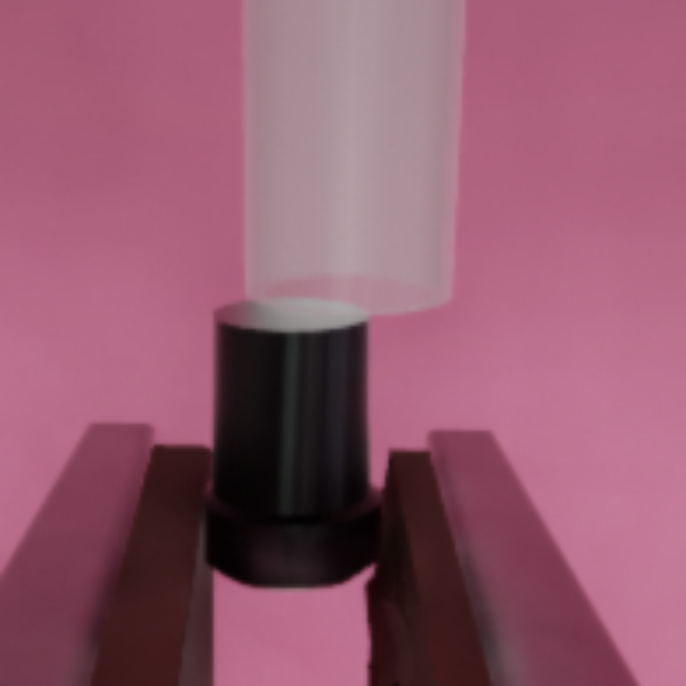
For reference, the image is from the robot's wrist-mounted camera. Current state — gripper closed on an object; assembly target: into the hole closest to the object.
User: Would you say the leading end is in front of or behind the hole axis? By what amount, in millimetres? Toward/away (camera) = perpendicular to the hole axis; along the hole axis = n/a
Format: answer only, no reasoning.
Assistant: in front, 2.9 mm
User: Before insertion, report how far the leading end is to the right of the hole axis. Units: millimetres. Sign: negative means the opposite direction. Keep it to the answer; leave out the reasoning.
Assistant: -2.6
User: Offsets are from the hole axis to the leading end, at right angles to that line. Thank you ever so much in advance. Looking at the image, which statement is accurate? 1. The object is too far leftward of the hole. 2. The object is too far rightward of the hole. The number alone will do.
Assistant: 1
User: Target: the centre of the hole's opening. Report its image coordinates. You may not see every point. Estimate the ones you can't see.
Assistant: [348, 293]
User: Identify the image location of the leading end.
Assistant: [291, 313]
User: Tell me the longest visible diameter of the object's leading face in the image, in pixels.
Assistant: 159 px
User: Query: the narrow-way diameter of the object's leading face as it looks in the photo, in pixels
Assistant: 34 px
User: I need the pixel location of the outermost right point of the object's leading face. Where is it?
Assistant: [370, 314]
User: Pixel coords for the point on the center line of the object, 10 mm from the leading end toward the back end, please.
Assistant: [290, 525]
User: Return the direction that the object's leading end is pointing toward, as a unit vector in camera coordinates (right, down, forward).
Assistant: [0.01, -0.93, -0.37]
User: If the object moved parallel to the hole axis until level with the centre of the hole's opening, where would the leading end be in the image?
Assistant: [291, 305]
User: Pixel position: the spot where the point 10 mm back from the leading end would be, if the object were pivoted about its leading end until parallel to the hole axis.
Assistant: [290, 524]
